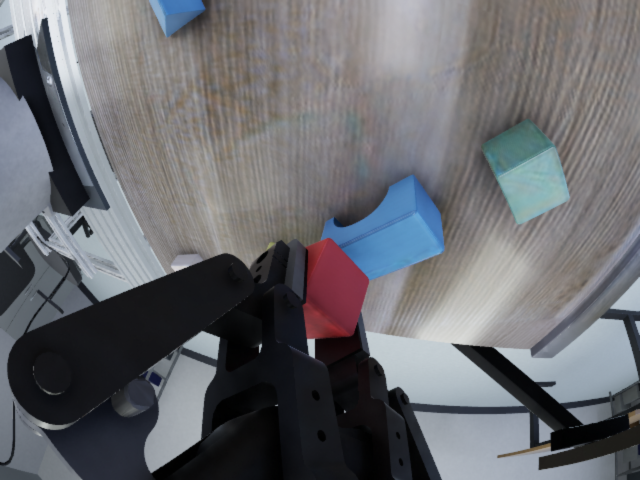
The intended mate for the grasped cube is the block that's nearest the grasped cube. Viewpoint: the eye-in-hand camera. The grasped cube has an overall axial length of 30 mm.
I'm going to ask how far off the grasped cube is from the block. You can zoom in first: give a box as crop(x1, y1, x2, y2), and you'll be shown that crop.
crop(210, 0, 600, 390)
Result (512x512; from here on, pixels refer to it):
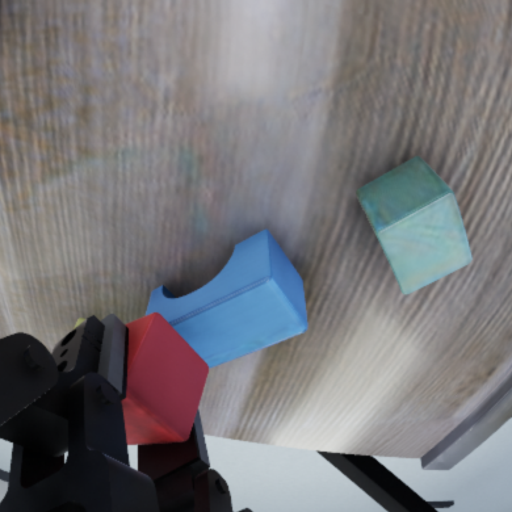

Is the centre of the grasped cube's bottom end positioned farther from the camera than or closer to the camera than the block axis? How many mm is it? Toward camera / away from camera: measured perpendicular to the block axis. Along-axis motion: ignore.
Closer, 2.9 mm

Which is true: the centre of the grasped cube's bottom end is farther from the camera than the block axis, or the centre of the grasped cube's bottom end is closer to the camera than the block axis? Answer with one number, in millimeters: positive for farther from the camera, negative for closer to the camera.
-2.9

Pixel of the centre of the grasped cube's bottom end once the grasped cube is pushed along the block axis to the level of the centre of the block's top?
[161, 320]

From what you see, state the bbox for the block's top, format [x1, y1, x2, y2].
[136, 276, 309, 379]

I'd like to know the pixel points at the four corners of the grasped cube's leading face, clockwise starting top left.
[99, 332], [156, 307], [211, 366], [151, 381]

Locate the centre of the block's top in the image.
[219, 336]

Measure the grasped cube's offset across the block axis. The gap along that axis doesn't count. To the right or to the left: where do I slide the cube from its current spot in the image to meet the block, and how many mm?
To the right, 22.6 mm

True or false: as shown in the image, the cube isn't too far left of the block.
False

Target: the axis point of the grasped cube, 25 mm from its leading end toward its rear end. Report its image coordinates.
[127, 408]

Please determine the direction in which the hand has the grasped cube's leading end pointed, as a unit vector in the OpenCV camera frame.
[0.34, -0.68, 0.65]

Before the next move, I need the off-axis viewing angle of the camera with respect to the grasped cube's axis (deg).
54 degrees

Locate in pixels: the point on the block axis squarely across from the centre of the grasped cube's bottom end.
[216, 366]

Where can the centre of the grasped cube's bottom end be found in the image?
[154, 349]

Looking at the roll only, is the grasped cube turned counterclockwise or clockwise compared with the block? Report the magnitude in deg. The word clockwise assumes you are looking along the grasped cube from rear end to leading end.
0 degrees

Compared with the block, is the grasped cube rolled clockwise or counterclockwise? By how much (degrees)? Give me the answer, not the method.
0 degrees

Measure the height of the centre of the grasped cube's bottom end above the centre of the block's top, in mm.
14.2 mm

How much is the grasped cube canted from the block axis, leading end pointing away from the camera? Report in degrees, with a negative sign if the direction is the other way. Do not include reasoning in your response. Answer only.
-1

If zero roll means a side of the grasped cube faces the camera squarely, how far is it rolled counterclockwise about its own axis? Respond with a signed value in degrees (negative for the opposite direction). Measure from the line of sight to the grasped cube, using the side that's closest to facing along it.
-33
